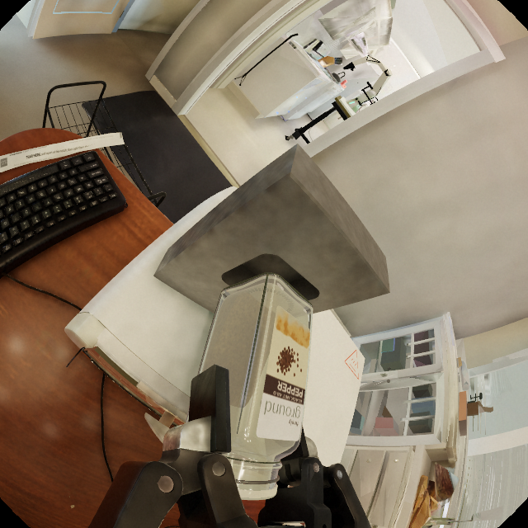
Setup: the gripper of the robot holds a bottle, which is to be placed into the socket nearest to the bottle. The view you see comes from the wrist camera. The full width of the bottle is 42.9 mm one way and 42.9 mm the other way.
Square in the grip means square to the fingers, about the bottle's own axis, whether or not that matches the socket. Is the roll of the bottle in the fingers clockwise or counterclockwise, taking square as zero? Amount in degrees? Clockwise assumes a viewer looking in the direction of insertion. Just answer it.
clockwise, 7°

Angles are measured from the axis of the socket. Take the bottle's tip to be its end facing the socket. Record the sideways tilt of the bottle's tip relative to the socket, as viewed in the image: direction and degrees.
Left, 2°

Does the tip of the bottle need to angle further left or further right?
Further right

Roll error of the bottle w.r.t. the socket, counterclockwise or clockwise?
clockwise

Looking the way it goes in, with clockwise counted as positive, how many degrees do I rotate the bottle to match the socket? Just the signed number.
-5

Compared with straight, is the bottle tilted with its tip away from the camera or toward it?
It's tilted with its tip away from the camera.

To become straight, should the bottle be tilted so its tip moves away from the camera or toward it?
It should be tilted so its tip moves toward the camera.
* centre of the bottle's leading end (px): [267, 298]
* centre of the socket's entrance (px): [269, 286]
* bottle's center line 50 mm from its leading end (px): [252, 382]
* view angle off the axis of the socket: 58°
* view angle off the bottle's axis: 59°
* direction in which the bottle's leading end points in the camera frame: [0.16, -0.76, 0.63]
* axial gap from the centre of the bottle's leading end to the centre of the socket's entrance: 7.6 mm
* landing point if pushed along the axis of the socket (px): [270, 287]
